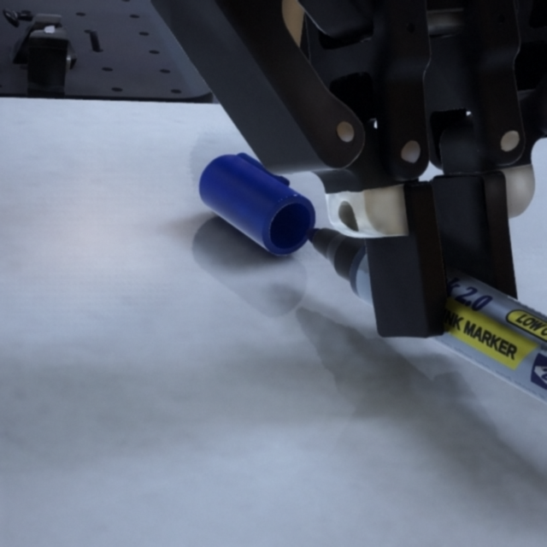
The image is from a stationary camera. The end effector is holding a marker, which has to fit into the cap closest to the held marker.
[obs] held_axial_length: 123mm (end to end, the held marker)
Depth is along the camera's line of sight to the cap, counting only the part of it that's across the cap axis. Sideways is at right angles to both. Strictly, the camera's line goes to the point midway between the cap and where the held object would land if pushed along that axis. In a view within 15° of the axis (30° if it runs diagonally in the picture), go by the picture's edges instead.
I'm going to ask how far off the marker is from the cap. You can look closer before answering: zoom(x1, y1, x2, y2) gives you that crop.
zoom(230, 170, 380, 320)
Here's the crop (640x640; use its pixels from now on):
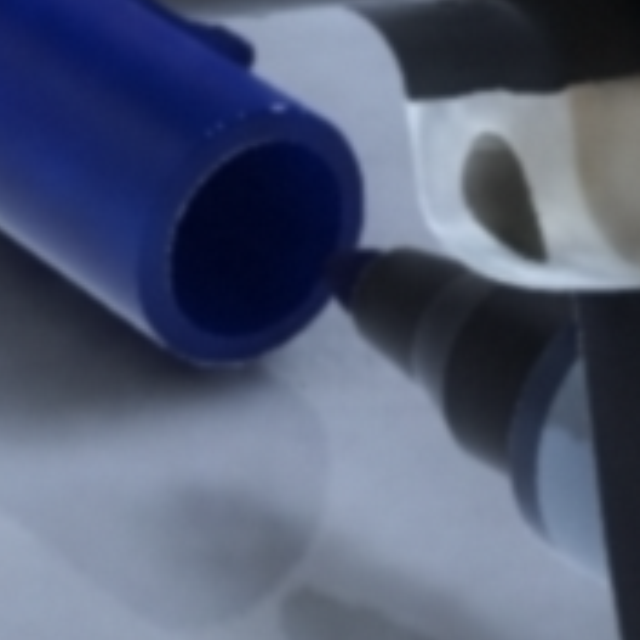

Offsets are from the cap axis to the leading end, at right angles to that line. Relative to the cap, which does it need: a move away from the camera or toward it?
away

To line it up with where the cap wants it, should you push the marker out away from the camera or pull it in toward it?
Push out

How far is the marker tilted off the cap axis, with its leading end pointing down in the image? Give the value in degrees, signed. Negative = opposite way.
3

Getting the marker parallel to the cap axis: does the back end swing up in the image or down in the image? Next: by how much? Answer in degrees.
Down, 3 degrees

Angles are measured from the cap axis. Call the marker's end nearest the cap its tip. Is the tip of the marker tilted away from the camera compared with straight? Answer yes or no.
yes

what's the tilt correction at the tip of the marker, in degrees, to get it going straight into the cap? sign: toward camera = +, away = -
+3°
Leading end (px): (331, 263)
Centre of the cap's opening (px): (255, 239)
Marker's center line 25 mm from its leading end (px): (567, 390)
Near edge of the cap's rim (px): (190, 195)
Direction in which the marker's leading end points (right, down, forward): [-0.56, -0.32, 0.76]
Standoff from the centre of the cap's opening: 9.2 mm
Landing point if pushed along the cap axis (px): (247, 208)
